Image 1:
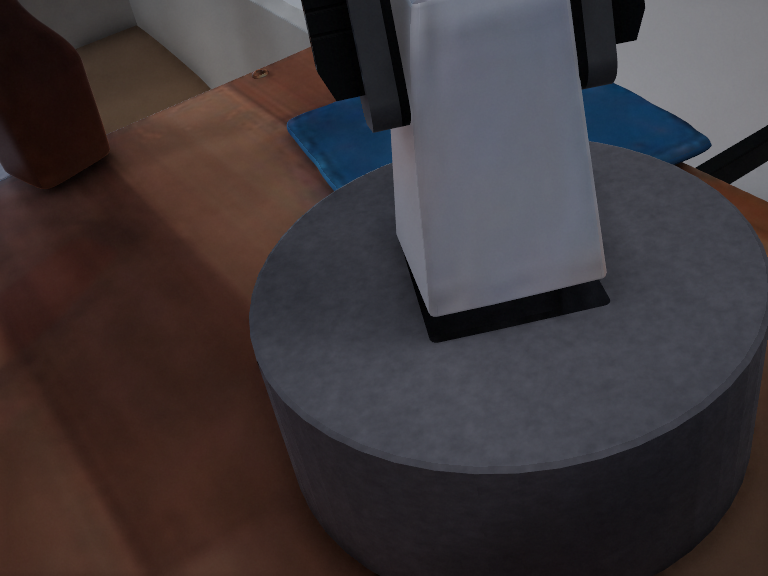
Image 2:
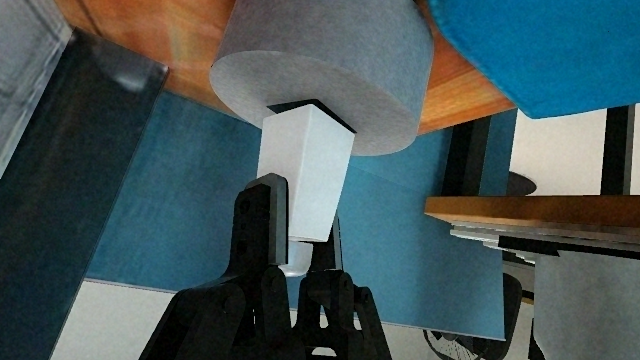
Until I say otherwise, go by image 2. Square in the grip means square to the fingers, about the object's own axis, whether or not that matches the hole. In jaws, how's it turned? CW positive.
-2°
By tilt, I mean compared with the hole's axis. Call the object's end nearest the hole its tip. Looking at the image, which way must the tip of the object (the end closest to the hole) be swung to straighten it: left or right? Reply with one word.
right
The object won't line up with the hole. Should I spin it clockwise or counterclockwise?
Spin it 2° clockwise.
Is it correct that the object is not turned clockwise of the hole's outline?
Yes
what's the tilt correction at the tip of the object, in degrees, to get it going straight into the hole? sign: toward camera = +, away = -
+4°
